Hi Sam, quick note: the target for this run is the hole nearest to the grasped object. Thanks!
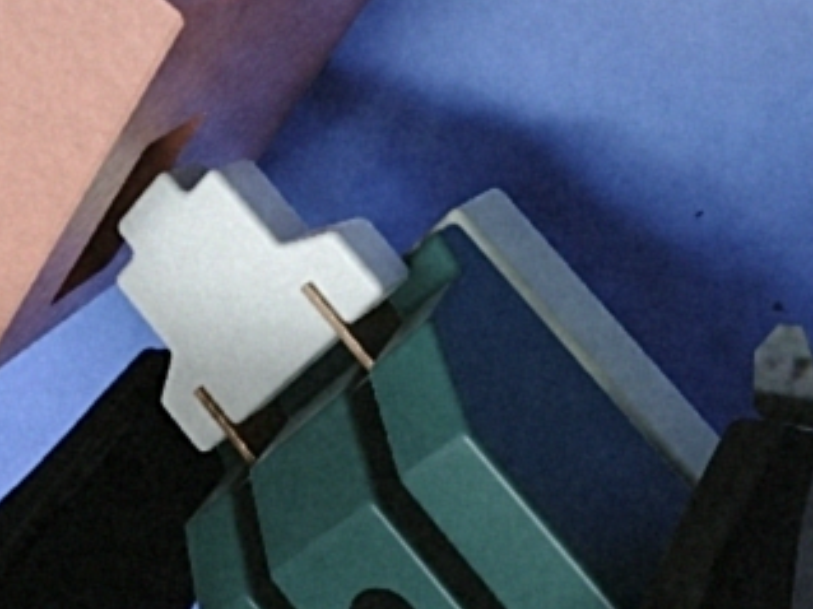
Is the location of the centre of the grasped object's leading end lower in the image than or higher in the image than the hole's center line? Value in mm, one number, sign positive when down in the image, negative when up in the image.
-3.9
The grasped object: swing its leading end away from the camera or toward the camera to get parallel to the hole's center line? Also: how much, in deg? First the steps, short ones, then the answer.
If it were straight, the grasped object would be seen about 78° from end-on
It's seen about 75° from end-on
Its back end leans 78 - 75 = 3° toward the camera, so its leading end points away from the camera
Final answer: Toward, 3°
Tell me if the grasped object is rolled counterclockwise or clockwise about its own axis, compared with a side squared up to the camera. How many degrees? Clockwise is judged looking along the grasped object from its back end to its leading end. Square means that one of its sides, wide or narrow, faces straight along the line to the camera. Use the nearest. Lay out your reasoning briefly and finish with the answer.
Across its leading end, its midline runs from (133, 220) to (181, 163)
Square to the camera, that would run from (123, 220) to (191, 163)
So it's rolled about 34° counterclockwise
Final answer: Counterclockwise, 34°
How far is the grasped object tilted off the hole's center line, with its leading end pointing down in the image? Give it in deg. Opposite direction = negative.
-9
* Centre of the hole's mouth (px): (126, 210)
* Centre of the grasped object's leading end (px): (157, 192)
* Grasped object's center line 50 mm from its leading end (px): (445, 541)
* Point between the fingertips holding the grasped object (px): (449, 412)
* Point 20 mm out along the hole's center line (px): (259, 325)
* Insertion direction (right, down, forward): [-0.75, -0.65, 0.09]
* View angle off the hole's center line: 78°
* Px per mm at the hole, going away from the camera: 1.9
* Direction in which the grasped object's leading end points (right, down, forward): [-0.63, -0.77, 0.14]
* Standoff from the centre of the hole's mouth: 1.3 mm
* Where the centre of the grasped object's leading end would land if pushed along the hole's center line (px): (148, 184)
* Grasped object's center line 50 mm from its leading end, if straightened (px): (498, 485)
